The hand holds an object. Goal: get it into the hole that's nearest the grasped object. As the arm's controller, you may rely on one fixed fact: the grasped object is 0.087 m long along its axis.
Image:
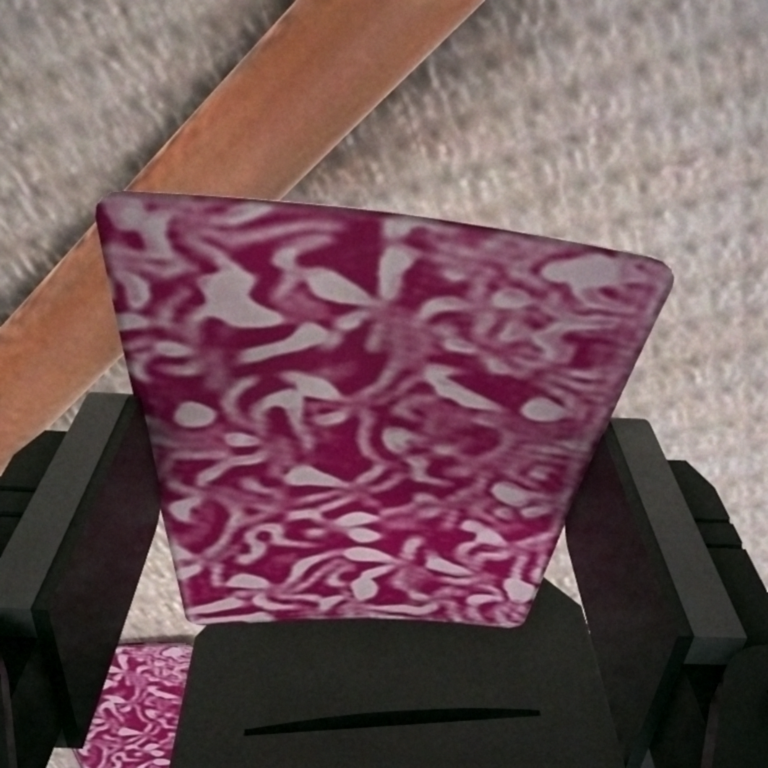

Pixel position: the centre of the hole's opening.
(391, 718)
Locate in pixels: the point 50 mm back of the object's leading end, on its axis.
(368, 445)
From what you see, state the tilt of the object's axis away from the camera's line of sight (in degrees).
26.7 deg
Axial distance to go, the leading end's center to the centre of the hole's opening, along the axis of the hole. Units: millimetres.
31.6 mm
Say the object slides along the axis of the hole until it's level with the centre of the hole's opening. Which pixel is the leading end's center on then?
(374, 732)
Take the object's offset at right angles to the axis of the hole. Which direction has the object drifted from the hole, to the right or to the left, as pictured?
It has drifted to the left.
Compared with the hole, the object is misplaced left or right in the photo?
Left
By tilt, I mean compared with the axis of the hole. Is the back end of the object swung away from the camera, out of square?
No
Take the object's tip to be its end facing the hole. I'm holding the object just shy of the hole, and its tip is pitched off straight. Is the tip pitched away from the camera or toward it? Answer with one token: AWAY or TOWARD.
AWAY
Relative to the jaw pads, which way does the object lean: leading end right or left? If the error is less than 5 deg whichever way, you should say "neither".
neither
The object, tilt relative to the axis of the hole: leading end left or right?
left
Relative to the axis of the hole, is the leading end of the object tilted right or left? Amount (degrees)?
left, 5.5 deg
